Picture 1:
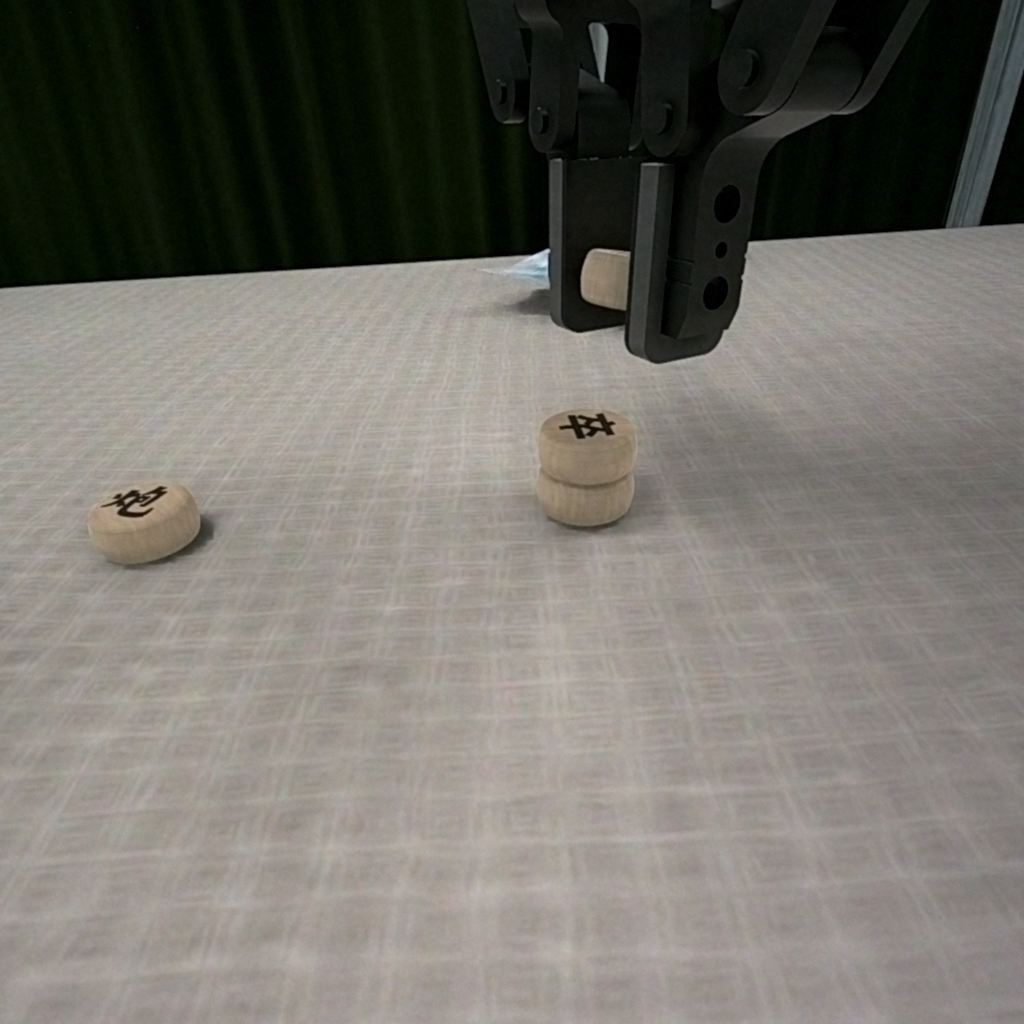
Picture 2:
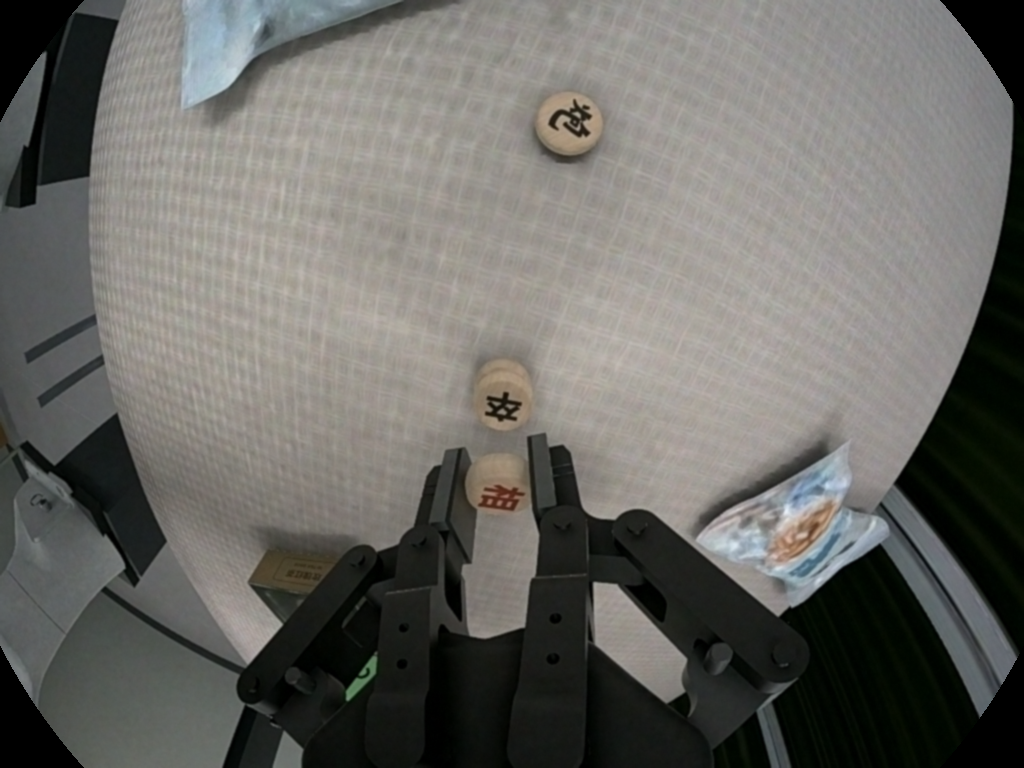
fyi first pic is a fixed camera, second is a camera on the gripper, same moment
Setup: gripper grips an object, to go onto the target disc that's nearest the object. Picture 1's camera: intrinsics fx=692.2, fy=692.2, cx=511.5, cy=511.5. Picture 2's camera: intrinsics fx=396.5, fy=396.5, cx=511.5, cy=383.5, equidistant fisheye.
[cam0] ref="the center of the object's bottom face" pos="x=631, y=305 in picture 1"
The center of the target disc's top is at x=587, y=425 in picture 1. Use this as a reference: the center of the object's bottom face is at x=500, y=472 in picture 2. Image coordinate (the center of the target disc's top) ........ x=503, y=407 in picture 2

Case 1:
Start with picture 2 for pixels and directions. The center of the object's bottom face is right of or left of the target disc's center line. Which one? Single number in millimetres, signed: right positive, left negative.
1.3

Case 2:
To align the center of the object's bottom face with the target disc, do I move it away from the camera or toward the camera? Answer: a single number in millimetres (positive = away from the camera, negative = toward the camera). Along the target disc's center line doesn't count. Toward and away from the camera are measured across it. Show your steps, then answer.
Picture 2: leading end at x=500, y=472, target disc at x=503, y=407
Picture 1: leading end at x=631, y=305, target disc at x=587, y=425
Let g be the gap along the axis, d the offset away from picture 2's camera, and s the offset to the right in picture 2
s ≈ 1.3 mm
In picture 2 it looks 23.1 mm out along the axis: 0.51 g + 0.86 d - 0.01 s = 23.1
In picture 1 it looks 27.0 mm out along the axis: 0.91 g + 0.13 d + 0.39 s = 27.0
Solving: g = 27.6 mm, d = 10.5 mm
Answer: -10.5

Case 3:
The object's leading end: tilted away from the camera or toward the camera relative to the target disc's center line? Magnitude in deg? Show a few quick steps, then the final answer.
Leading end at x=500, y=472
10 mm back along its center line: x=501, y=495
If it were straight, that would be at x=499, y=492
The difference has a component of 4.1 px away from the camera
At about 2.18 px/mm, that's 4.1 / 2.18 = 1.9 mm
Its tail end leans asin(1.9 / 10) = 11° that way, so its leading end points toward the camera
Answer: toward, 11°

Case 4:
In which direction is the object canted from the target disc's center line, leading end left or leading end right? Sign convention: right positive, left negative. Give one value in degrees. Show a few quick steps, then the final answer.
Leading end at x=500, y=472
10 mm back along its center line: x=501, y=495
If it were straight, that would be at x=499, y=492
The difference has a component of 2.6 px right
At about 3.01 px/mm, that's 2.6 / 3.01 = 0.9 mm
Its tail end leans asin(0.9 / 10) = 5° that way, so its leading end points left
Answer: -5
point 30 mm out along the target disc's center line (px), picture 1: x=588, y=301
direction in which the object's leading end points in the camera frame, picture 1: [-0.12, 0.91, 0.40]
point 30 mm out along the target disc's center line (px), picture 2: x=498, y=452
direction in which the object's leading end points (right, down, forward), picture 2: [-0.04, -0.62, 0.79]
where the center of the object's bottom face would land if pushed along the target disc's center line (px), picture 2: x=504, y=429
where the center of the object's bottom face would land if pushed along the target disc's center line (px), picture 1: x=626, y=417

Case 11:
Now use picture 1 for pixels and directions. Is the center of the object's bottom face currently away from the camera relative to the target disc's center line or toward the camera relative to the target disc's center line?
away

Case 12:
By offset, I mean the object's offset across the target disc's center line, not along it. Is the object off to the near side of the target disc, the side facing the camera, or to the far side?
far
